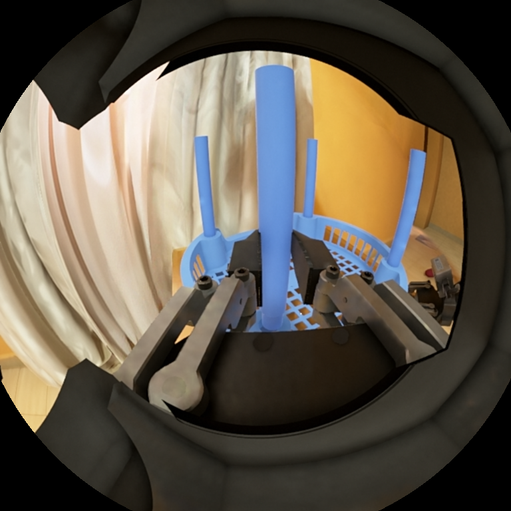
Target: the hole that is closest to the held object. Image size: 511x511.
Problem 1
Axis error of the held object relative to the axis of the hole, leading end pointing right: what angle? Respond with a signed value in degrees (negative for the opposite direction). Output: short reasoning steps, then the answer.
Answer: Leading end at (272, 323)
50 mm back along its center line: (274, 278)
If it were straight, that would be at (274, 278)
The difference has a component of 0.7 px left
At about 1.38 px/mm, that's 0.7 / 1.38 = 0.5 mm
Its tail end leans asin(0.5 / 50) = 1° that way, so its leading end points right
=> 1
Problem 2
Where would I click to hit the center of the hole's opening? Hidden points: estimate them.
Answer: (268, 324)
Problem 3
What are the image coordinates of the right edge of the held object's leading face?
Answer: (282, 323)
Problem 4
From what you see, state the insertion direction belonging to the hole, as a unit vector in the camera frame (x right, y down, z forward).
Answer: [0.02, 0.86, 0.51]
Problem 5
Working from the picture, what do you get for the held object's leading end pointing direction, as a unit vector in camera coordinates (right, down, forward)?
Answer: [0.03, 0.86, 0.51]
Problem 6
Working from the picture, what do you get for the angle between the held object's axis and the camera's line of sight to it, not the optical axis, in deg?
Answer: 39
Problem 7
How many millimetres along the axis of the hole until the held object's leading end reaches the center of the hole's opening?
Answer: 0.3 mm
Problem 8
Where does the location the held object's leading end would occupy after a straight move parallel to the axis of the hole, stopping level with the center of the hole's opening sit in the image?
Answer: (272, 323)
